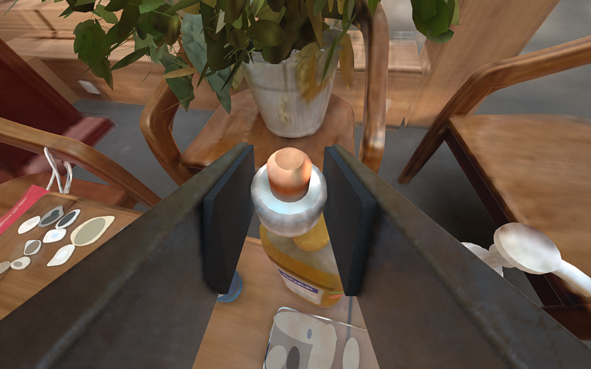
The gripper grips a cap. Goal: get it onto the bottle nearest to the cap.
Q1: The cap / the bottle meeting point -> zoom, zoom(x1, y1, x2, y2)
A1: zoom(190, 120, 370, 300)
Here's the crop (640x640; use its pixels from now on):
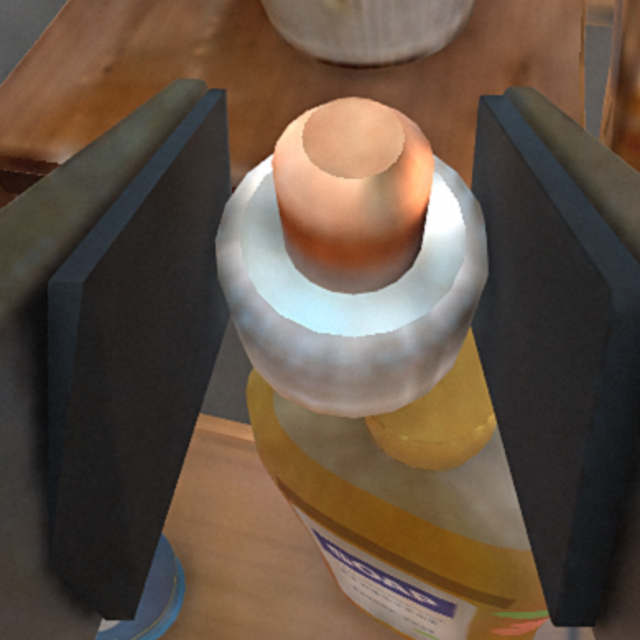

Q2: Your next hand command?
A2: Tilt the cap's top 5 deg left and 5 deg to the far side, pivoting on its bottom. Shift the cap 11 mm right and 2 mm to the far side. Then push it straight on.

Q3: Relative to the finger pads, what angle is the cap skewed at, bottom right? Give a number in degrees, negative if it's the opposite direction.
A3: +1
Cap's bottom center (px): (353, 302)
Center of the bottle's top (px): (430, 367)
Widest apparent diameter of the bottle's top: 151 px
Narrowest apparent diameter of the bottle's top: 138 px
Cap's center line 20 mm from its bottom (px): (353, 226)
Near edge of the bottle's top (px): (439, 441)
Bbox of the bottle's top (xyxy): [356, 302, 506, 441]
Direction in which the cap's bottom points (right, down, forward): [-0.03, 0.50, 0.86]
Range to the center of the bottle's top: 12.4 cm
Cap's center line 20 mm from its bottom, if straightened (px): (337, 215)
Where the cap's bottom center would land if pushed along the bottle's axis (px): (368, 386)
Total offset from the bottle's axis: 11 mm
